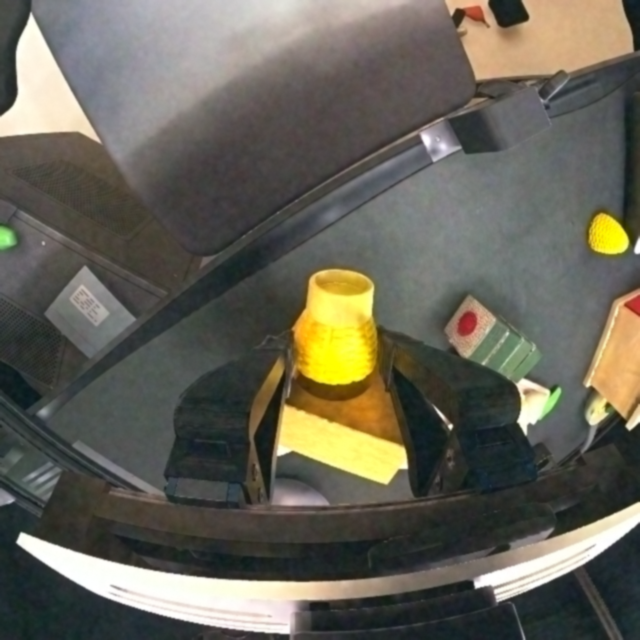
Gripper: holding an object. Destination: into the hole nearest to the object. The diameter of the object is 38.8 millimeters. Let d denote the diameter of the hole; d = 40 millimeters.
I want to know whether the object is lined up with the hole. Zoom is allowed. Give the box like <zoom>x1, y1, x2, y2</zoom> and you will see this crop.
<zoom>240, 240, 440, 440</zoom>
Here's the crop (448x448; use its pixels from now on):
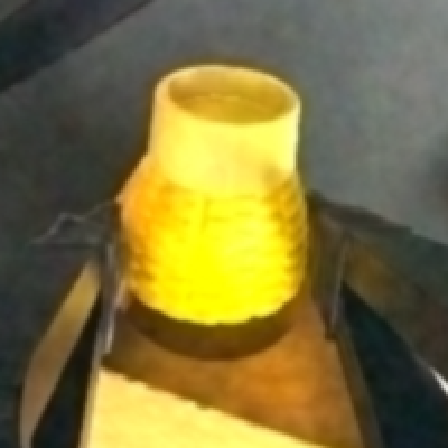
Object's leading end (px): [209, 266]
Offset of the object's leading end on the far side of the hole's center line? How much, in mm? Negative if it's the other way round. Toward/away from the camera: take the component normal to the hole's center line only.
0
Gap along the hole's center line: 5 mm
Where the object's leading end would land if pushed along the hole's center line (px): [207, 281]
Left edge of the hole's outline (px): [116, 267]
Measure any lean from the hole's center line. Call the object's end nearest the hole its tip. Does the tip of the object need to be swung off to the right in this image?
No.
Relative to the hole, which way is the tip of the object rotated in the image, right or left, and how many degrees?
Right, 2 degrees
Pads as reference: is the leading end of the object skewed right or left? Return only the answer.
Left
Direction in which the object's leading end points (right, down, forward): [-0.06, 0.85, 0.52]
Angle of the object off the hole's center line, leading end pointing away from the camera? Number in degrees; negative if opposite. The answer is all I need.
-11
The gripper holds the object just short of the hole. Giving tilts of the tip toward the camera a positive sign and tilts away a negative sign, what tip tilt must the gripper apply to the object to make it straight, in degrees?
-11°
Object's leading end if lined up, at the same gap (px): [212, 266]
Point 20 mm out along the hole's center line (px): [220, 215]
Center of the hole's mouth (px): [209, 281]
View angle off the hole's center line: 40 degrees
